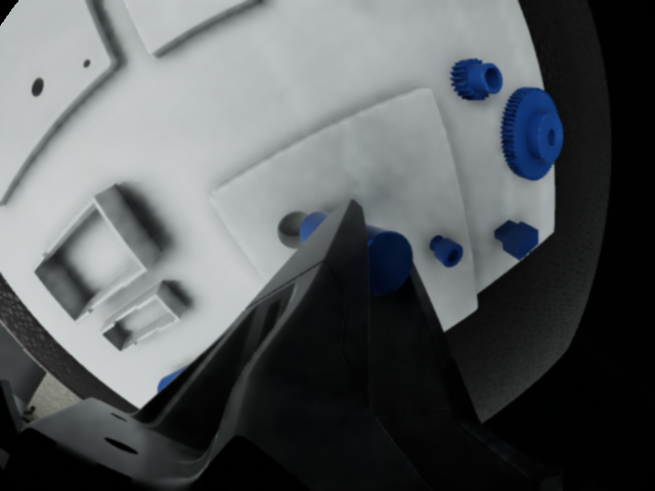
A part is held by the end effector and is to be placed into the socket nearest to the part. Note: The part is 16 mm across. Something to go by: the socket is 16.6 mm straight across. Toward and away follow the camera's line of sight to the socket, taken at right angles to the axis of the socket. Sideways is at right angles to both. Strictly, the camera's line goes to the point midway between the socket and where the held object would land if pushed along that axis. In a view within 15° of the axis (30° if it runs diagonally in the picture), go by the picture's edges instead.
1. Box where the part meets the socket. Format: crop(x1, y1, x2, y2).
crop(180, 140, 410, 370)
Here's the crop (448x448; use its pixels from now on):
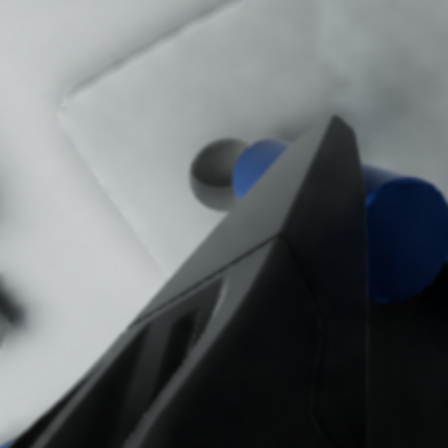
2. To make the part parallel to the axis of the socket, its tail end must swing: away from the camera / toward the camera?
Away
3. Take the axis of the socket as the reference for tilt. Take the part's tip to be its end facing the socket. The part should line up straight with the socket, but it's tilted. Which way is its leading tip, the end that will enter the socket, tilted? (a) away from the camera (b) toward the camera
a
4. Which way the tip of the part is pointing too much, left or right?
It points too much to the left.
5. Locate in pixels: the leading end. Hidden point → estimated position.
(269, 177)
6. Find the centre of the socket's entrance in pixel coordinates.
(229, 176)
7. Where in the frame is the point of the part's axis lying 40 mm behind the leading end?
(367, 224)
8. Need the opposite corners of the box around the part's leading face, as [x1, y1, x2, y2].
[231, 138, 304, 215]
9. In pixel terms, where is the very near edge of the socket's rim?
(212, 142)
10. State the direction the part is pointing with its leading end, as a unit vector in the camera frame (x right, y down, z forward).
[-0.36, -0.21, 0.91]
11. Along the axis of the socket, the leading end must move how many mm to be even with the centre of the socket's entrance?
6 mm
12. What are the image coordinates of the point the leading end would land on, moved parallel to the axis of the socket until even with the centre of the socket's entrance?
(263, 166)
